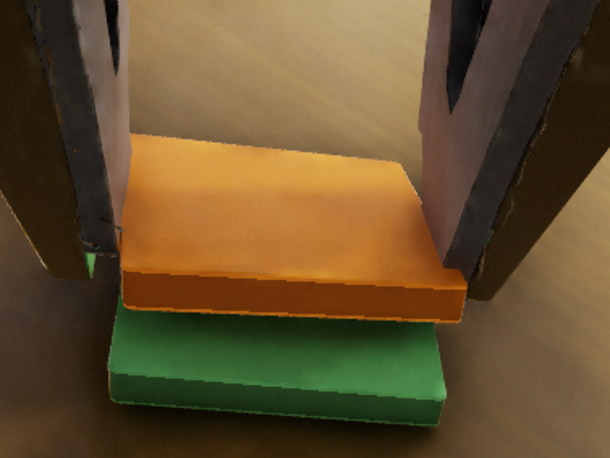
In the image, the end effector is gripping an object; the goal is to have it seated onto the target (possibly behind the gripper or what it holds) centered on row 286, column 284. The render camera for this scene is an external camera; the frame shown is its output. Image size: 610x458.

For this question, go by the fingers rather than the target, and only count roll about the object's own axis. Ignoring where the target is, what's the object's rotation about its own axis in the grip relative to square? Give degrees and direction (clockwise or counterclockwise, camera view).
4.9° counterclockwise
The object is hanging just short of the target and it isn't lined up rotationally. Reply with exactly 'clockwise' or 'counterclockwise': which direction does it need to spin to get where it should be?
clockwise
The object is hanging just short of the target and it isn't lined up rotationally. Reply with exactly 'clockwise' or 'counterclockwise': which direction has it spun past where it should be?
counterclockwise
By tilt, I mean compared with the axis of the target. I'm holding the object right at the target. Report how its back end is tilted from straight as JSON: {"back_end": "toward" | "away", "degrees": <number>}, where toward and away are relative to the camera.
{"back_end": "away", "degrees": 8.3}
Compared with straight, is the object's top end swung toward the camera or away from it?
The top end is swung away from the camera.
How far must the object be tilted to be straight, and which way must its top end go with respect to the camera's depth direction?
8.3 degrees, top end toward the camera
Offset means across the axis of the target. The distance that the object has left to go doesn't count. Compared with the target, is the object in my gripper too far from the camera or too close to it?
It's too far from the camera.
